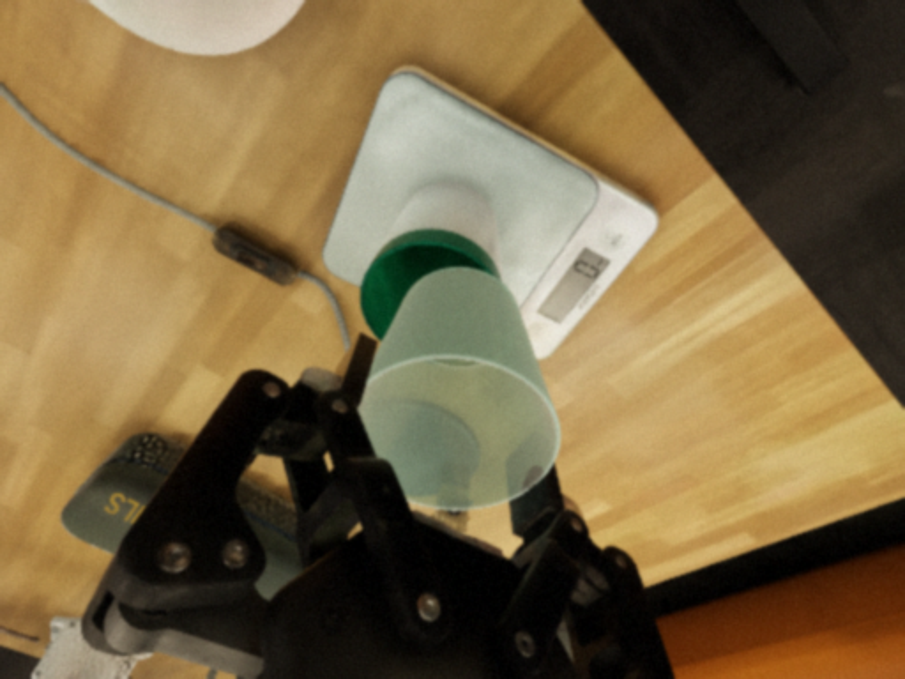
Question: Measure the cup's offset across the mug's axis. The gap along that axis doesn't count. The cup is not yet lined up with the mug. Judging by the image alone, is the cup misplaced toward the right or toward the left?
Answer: Toward the right
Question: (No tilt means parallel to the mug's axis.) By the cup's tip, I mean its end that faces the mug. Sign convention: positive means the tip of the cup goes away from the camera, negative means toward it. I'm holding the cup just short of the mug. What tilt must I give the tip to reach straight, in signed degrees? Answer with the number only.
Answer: -3
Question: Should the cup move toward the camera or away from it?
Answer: away
